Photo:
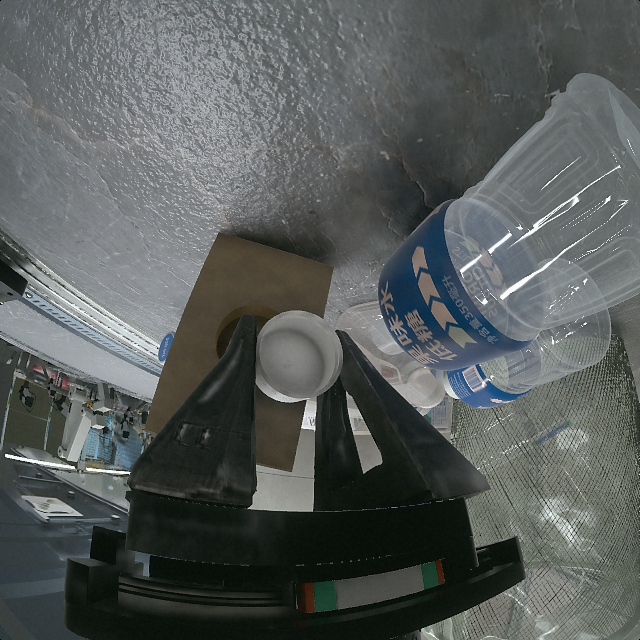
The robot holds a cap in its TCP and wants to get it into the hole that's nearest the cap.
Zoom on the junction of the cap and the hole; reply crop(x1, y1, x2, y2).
crop(160, 260, 430, 530)
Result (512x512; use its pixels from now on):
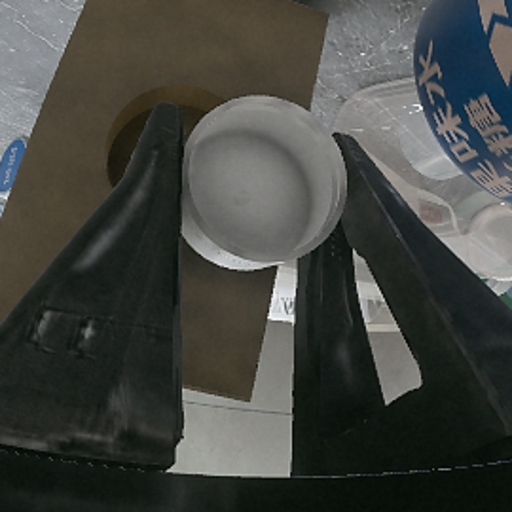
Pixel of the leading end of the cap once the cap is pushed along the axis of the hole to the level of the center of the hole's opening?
(231, 214)
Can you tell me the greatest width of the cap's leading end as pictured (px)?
143
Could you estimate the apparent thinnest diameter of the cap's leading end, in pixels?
135
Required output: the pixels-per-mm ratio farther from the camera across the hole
4.0
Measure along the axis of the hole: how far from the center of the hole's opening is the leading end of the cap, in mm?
14.4 mm
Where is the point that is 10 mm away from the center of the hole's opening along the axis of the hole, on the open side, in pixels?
(185, 140)
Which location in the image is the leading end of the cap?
(242, 199)
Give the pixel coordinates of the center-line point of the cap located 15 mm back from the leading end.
(259, 182)
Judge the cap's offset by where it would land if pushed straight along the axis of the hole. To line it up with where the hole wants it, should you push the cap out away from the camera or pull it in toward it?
Push out
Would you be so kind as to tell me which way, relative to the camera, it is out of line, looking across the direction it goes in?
Toward the camera
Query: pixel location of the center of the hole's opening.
(181, 154)
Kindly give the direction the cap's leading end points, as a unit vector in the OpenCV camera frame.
[-0.31, 0.33, 0.89]
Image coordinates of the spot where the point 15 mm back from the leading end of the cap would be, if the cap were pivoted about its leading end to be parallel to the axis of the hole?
(256, 178)
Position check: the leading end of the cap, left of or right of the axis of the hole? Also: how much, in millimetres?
16.1 mm right
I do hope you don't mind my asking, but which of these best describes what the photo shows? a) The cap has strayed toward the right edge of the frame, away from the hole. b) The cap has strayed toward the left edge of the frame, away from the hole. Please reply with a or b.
a
